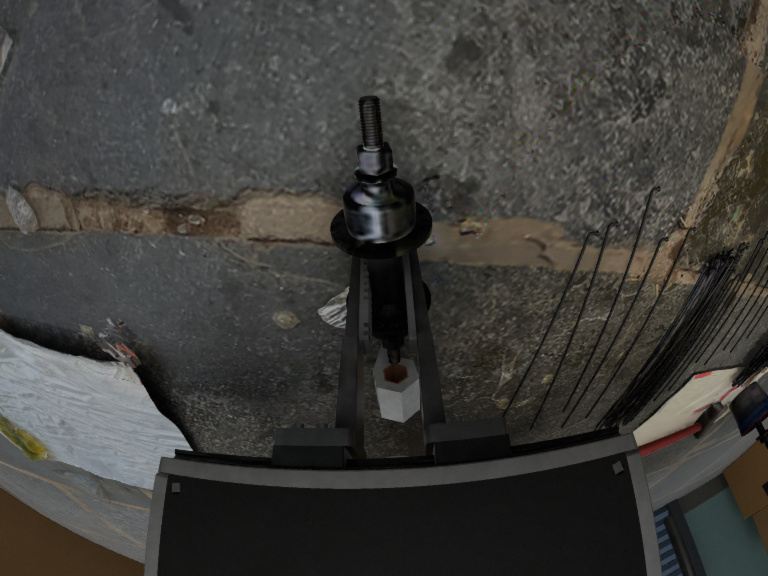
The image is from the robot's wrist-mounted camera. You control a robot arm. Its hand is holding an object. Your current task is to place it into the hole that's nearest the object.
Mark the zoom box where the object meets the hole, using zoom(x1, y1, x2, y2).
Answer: zoom(340, 290, 440, 390)
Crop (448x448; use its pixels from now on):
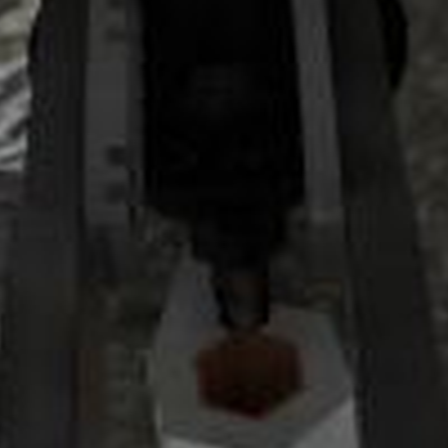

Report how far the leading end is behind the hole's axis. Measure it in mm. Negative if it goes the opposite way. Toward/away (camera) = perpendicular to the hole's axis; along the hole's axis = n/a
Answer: 5

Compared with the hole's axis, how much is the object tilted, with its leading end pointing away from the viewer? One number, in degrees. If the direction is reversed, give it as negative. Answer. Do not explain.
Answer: 5.5

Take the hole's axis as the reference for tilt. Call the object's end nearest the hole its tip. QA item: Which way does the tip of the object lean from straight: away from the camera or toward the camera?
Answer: The tip leans 5.5° away from the camera.

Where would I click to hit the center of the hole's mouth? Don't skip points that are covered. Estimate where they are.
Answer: (249, 373)

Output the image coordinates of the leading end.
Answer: (243, 315)

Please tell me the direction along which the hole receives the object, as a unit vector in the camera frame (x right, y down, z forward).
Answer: [0.08, 0.77, 0.63]

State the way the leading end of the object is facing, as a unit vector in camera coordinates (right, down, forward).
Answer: [0.08, 0.71, 0.70]

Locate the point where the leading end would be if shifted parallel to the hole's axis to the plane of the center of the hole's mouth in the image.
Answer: (246, 345)

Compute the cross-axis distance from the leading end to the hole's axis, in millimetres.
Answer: 5 mm
